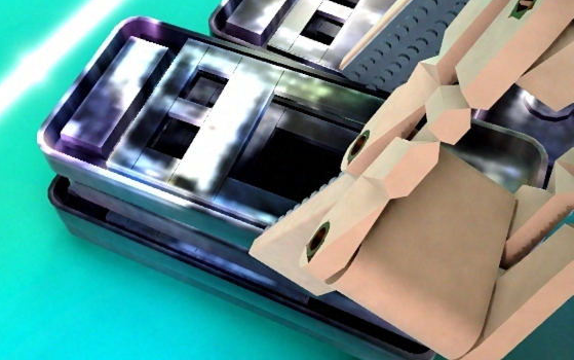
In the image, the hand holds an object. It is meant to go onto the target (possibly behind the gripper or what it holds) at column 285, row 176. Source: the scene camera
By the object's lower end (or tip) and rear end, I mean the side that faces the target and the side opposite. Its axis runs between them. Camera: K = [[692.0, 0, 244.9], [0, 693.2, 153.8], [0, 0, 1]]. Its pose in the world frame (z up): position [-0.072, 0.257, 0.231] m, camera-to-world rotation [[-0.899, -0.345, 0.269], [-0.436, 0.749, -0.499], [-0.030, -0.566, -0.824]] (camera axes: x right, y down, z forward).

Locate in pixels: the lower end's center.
x=285, y=168
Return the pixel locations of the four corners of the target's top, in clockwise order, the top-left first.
x=146, y=47, x=525, y=180, x=473, y=351, x=52, y=171
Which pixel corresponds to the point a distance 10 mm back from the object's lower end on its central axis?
x=286, y=148
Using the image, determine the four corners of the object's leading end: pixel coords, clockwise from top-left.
x=133, y=38, x=537, y=167, x=492, y=346, x=39, y=168
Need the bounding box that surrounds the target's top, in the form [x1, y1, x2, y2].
[52, 47, 525, 351]
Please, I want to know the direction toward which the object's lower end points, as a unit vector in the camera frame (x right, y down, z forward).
[0.03, 0.57, 0.82]
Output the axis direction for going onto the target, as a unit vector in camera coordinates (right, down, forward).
[0.03, 0.57, 0.82]
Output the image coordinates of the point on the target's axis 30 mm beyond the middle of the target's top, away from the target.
x=286, y=115
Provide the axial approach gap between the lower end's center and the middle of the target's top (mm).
12.3 mm
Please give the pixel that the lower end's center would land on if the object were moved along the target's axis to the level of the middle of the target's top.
x=284, y=191
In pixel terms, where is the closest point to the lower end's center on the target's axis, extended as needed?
x=285, y=153
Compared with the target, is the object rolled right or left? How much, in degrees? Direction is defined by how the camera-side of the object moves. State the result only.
right, 2°
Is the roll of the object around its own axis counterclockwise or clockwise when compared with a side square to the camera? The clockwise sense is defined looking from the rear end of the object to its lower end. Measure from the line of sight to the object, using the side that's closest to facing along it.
clockwise
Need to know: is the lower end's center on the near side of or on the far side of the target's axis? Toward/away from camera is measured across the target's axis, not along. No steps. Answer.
near side
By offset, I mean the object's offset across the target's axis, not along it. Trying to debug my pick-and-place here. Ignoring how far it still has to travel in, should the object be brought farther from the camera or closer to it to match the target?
Farther
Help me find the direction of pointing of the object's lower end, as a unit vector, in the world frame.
[0.00, 0.00, -1.00]
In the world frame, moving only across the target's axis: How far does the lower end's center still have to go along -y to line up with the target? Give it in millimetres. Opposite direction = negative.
4.8
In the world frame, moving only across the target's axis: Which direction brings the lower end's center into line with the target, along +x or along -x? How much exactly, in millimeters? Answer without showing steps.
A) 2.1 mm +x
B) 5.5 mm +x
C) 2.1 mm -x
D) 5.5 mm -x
A
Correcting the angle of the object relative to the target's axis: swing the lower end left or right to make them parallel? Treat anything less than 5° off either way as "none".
none
